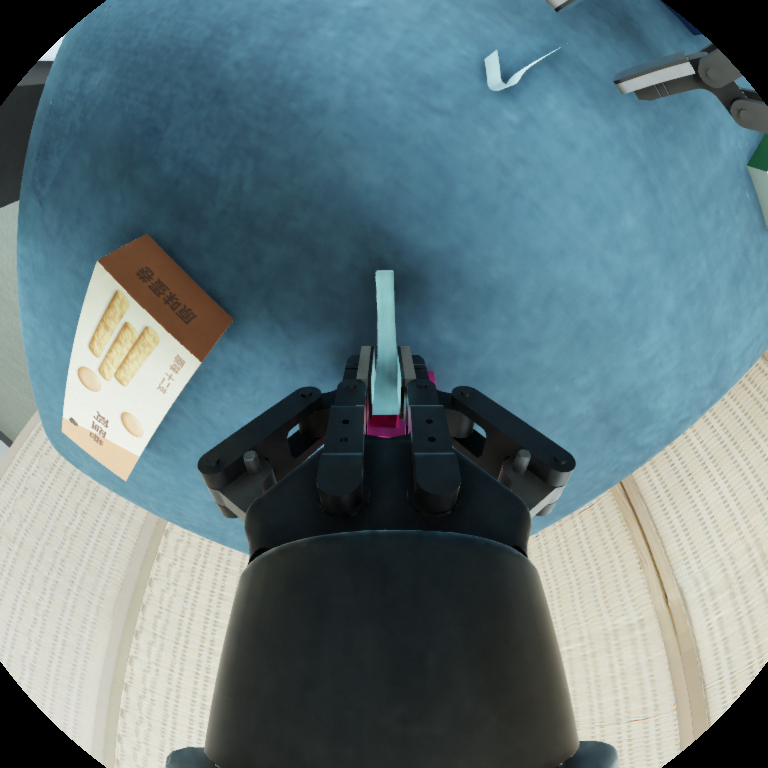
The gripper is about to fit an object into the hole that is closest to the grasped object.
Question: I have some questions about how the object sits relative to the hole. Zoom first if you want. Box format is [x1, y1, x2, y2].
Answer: [280, 270, 480, 470]
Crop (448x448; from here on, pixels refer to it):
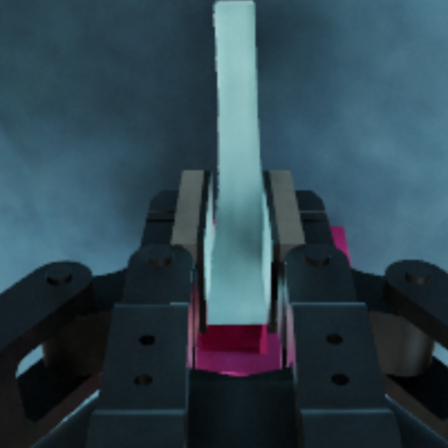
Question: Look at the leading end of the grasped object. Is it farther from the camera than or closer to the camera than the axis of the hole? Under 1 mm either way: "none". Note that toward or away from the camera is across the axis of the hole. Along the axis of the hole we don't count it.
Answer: farther
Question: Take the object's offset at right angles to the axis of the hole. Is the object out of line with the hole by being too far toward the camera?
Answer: No
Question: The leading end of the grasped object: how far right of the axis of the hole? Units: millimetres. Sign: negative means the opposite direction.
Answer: -0.4
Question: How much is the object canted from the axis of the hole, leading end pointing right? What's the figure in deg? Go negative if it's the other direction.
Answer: +5.5
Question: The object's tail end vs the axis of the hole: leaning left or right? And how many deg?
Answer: left, 5.5 deg
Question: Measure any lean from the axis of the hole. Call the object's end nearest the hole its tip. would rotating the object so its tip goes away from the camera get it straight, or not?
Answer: yes
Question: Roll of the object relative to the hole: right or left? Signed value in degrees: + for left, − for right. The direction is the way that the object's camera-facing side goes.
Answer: -0.1
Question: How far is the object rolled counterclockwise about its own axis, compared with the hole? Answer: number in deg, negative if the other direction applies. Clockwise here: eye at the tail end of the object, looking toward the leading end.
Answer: +0.1
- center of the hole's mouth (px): [233, 324]
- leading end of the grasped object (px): [233, 306]
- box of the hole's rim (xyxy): [198, 297, 267, 353]
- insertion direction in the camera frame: [-0.06, 0.77, 0.63]
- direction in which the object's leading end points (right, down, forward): [0.02, 0.92, 0.39]
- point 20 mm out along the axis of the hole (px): [238, 265]
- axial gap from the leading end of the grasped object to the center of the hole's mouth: 4.4 mm
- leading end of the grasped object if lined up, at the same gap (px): [234, 312]
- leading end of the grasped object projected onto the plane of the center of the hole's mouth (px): [232, 319]
